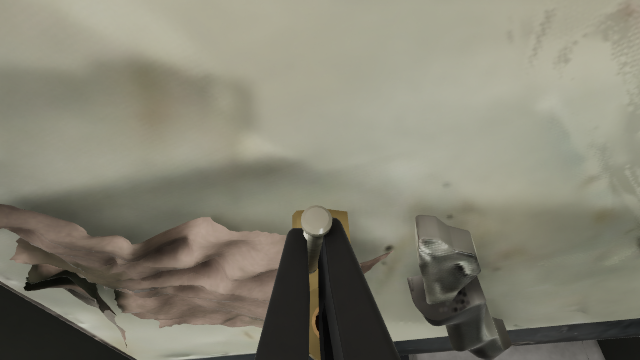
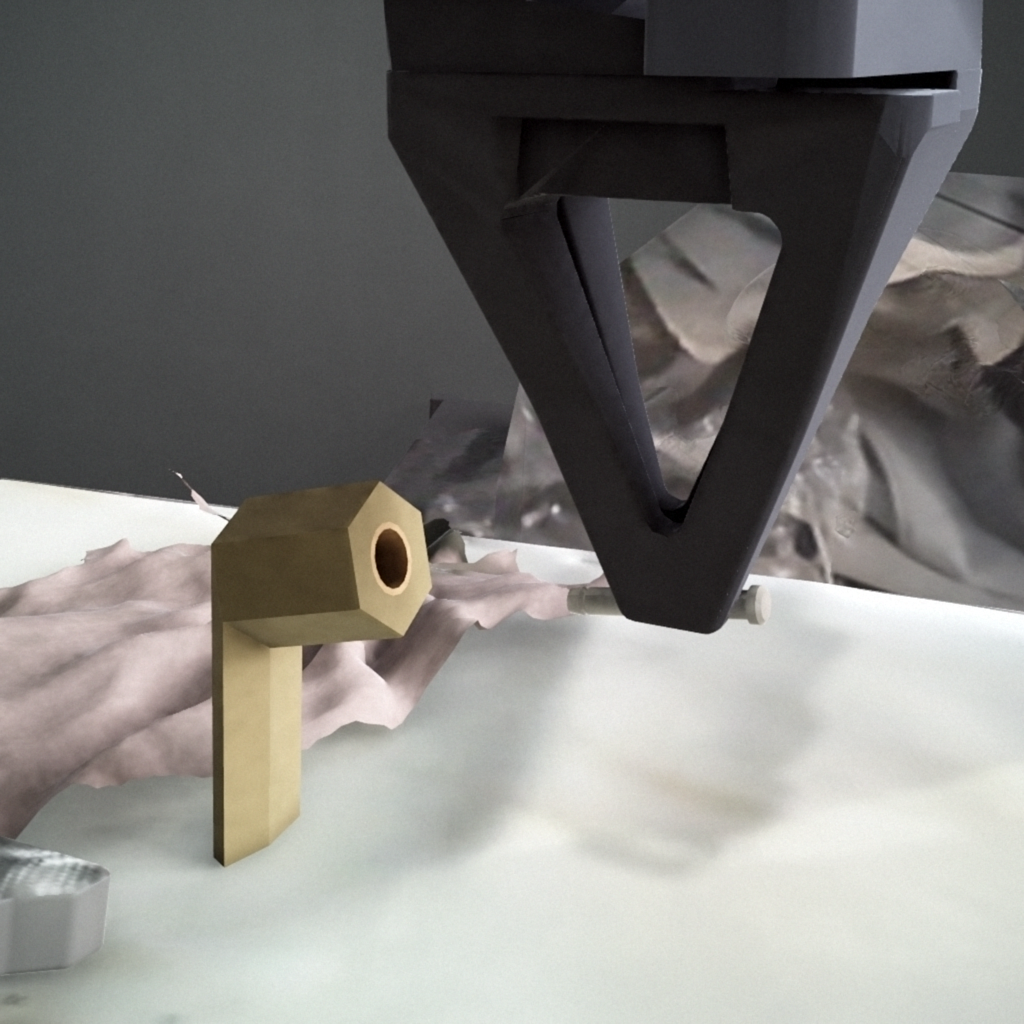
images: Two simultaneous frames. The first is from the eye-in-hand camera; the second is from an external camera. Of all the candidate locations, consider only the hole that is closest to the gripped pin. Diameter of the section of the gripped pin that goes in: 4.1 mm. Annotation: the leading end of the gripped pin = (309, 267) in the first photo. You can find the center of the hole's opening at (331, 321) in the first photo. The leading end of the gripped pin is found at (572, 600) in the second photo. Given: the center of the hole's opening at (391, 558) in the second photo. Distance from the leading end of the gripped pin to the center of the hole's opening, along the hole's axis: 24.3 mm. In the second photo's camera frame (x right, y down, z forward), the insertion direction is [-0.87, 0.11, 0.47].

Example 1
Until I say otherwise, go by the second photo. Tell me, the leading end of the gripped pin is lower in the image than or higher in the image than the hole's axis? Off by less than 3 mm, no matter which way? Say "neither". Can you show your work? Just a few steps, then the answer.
Leading end at (572, 600), hole at (391, 558)
Gap along the axis ≈ 24.3 mm
Pushed straight in, it lands at (429, 613)
Its miss has a component of 58.2 px down in the image
Scale that way ≈ 6.67 px/mm
Offset = 58.2 / 6.67 = 8.7 mm
Final answer: lower

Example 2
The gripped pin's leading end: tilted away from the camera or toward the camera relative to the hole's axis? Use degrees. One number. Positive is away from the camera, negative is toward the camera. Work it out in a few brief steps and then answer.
Leading end at (572, 600)
20 mm back along its center line: (701, 603)
If it were straight, that would be at (700, 589)
The difference has a component of 0.2 px away from the camera
At about 2.69 px/mm, that's 0.2 / 2.69 = 0.1 mm
Its tail end leans asin(0.1 / 20) = 0° that way
Final answer: 0

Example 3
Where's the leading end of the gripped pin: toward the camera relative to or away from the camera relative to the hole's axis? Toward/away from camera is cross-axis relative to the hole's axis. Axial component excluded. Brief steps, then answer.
Leading end at (572, 600), hole at (391, 558)
Gap along the axis ≈ 24.3 mm
Pushed straight in, it lands at (429, 613)
Its miss has a component of 32.6 px away from the camera
Scale that way ≈ 3.56 px/mm
Offset = 32.6 / 3.56 = 9.2 mm
Final answer: away

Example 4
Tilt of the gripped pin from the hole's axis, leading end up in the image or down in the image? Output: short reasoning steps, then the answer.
Leading end at (572, 600)
20 mm back along its center line: (701, 603)
If it were straight, that would be at (700, 589)
The difference has a component of 14.5 px down in the image
At about 7.2 px/mm, that's 14.5 / 7.2 = 2.0 mm
Its tail end leans asin(2.0 / 20) = 6° that way, so its leading end points up in the image
Final answer: up
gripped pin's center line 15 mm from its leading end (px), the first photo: (312, 245)
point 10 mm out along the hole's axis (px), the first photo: (334, 318)
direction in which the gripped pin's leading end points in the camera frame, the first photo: [-0.07, 0.47, 0.88]
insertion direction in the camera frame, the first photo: [-0.05, 0.38, 0.92]
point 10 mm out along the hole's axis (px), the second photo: (449, 552)
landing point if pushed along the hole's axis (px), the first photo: (306, 283)
